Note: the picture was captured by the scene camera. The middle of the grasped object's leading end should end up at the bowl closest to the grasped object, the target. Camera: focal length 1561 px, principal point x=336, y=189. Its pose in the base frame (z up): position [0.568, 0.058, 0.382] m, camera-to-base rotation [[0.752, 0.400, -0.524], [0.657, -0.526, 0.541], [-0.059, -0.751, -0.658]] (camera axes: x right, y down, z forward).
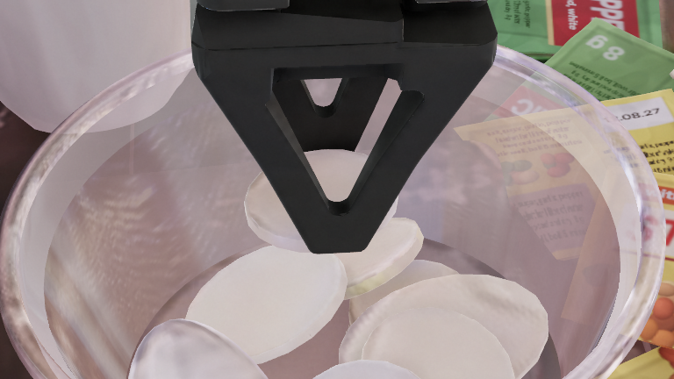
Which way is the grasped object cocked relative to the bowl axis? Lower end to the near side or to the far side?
Near side
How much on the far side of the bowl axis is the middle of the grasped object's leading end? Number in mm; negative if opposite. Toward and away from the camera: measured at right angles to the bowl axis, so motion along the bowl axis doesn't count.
-1
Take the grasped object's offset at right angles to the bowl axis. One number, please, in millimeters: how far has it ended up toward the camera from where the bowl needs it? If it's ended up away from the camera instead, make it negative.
+1 mm
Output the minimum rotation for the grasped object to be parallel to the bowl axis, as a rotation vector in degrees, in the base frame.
[2, 2, 0]
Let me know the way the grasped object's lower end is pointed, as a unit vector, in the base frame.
[0.04, -0.04, -1.00]
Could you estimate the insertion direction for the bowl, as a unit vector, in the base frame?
[0.00, 0.00, -1.00]
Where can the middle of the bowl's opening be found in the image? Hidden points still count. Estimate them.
x=327, y=211
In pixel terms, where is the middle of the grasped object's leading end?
x=322, y=207
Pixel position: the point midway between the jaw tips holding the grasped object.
x=331, y=202
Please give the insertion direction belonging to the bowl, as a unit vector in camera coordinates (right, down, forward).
[0.06, 0.75, 0.66]
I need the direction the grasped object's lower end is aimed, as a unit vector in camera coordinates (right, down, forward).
[0.06, 0.79, 0.61]
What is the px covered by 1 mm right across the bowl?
3.7
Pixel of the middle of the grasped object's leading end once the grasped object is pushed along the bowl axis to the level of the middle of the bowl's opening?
x=322, y=213
